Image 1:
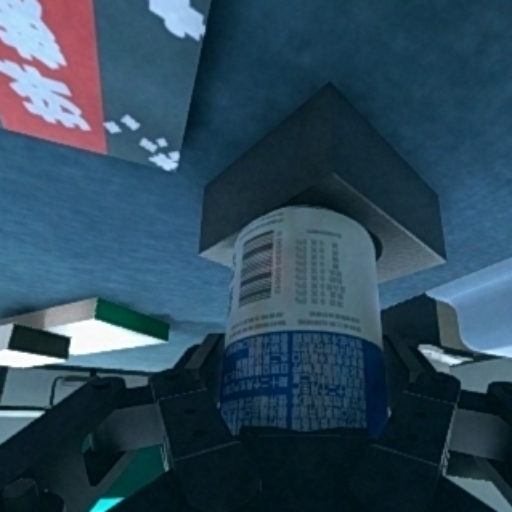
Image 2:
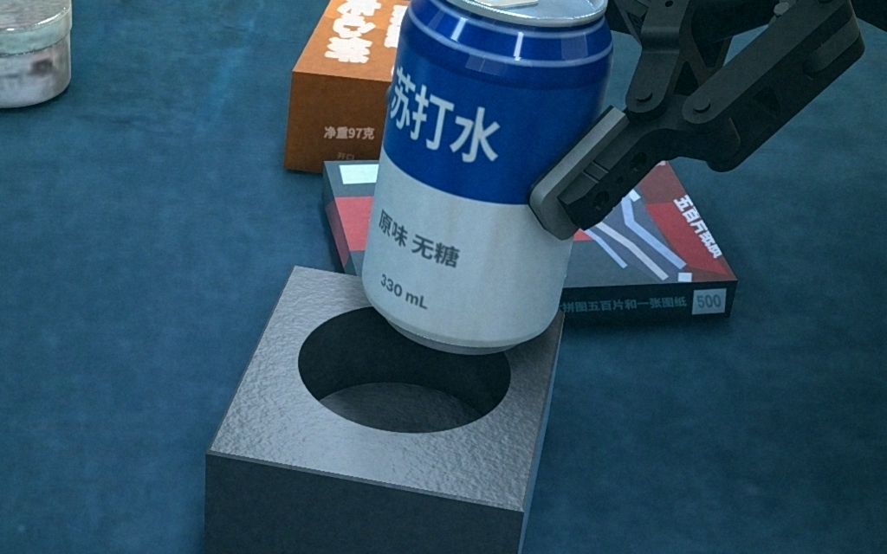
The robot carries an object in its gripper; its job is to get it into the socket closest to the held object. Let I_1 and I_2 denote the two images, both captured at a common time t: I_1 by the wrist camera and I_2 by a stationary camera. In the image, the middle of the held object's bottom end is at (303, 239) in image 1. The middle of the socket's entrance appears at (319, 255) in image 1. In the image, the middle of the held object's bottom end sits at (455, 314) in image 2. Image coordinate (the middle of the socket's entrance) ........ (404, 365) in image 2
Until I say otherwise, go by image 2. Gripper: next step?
Tilt the object's tail end 4° to the left and 4° nearer to the camera, pivoting on its leading end. Move the object 14.2 mm to the left and 23.5 mm nearer to the camera. Then slide it straight in.
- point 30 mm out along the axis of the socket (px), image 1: (320, 308)
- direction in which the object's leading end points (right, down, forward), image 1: [0.02, -0.93, 0.38]
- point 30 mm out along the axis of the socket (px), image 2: (412, 286)
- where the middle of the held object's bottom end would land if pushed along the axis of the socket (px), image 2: (453, 327)
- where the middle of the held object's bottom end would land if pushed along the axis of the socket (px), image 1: (303, 230)

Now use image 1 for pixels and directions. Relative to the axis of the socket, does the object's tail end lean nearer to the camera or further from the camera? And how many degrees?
6° nearer

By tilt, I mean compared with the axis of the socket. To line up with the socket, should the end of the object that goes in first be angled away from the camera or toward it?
toward
